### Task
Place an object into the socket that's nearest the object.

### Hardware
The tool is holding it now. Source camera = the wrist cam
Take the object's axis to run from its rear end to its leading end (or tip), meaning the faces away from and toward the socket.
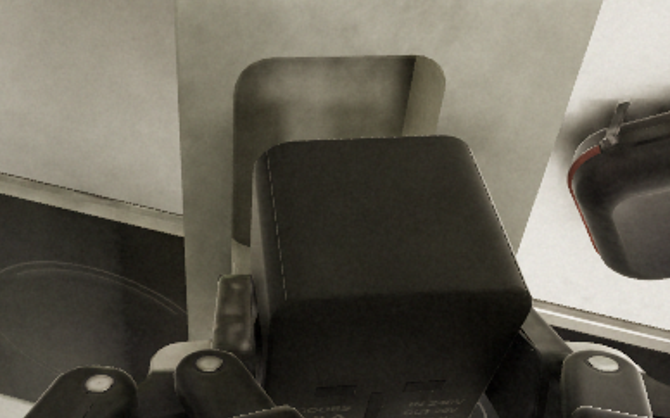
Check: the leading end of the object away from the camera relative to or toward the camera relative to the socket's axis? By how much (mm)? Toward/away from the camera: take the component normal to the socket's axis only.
Away, 8.1 mm
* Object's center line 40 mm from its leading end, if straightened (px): (378, 376)
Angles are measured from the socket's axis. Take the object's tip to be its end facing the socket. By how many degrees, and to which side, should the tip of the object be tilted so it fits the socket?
2° to the left
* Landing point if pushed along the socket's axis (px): (336, 217)
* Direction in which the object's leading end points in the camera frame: [-0.05, -0.75, 0.66]
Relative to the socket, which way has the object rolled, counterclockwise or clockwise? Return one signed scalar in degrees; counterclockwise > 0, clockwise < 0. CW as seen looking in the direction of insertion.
1
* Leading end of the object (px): (345, 248)
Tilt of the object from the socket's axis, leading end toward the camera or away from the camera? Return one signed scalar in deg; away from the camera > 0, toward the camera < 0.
-10
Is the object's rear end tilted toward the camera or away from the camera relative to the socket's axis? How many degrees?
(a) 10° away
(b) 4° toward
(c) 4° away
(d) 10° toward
a
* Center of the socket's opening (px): (327, 194)
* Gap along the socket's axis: 12.6 mm
